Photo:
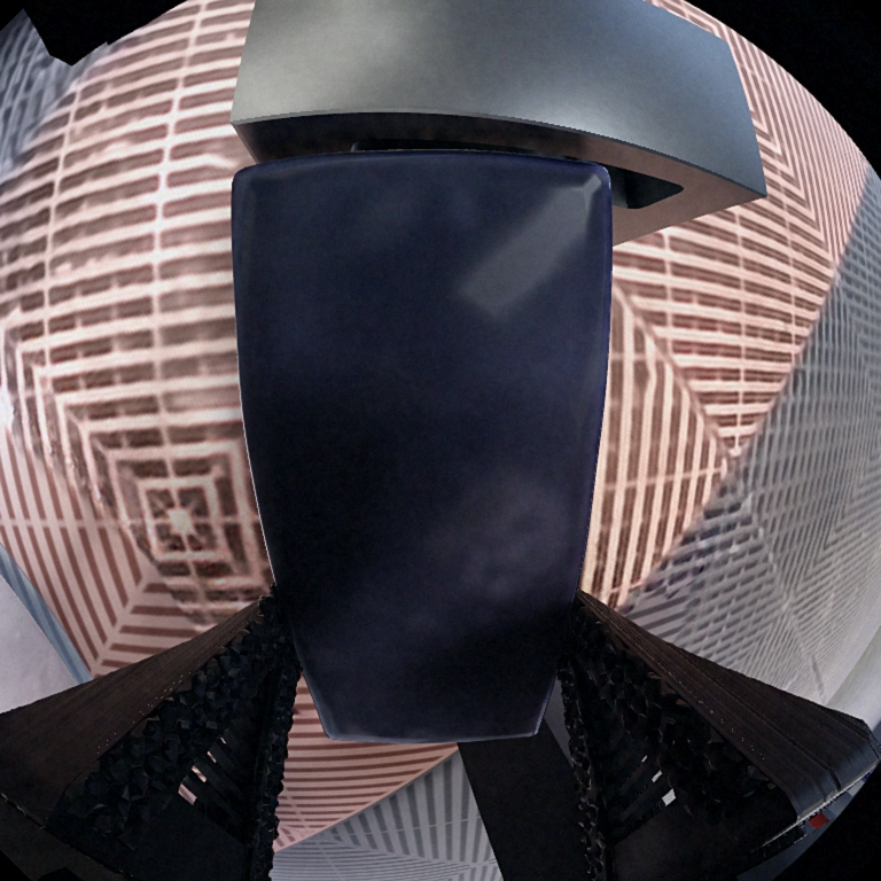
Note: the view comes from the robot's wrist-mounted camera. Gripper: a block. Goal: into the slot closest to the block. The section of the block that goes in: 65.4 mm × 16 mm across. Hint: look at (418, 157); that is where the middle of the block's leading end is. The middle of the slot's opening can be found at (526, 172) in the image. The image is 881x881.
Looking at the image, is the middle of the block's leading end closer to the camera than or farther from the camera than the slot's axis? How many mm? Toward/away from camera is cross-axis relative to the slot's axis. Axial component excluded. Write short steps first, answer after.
Leading end at (418, 157), slot at (526, 172)
Gap along the axis ≈ 2.8 mm
Pushed straight in, it lands at (418, 144)
Its miss has a component of 30.7 px closer to the camera
Scale that way ≈ 2.16 px/mm
Offset = 30.7 / 2.16 = 14.2 mm
So: closer, 14.2 mm

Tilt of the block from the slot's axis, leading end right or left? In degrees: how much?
right, 1°

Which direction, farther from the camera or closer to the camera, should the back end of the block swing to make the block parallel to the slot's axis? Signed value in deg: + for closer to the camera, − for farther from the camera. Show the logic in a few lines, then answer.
Leading end at (418, 157)
50 mm back along its center line: (421, 429)
If it were straight, that would be at (423, 436)
The difference has a component of 7.0 px farther from the camera
At about 1.38 px/mm, that's 7.0 / 1.38 = 5.1 mm
Its back end leans asin(5.1 / 50) = 6° that way, so its leading end points closer to the camera
So: 6

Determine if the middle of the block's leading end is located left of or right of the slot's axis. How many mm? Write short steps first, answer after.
Leading end at (418, 157), slot at (526, 172)
Gap along the axis ≈ 2.8 mm
Pushed straight in, it lands at (418, 144)
Its miss has a component of 106.3 px left
Scale that way ≈ 5.26 px/mm
Offset = 106.3 / 5.26 = 20.2 mm
So: left, 20.2 mm

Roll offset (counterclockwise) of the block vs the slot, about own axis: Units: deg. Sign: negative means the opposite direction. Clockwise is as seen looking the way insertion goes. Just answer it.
8
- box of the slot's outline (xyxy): [349, 139, 690, 210]
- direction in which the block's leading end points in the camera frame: [-0.01, -0.95, -0.32]
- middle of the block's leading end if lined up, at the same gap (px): (527, 184)
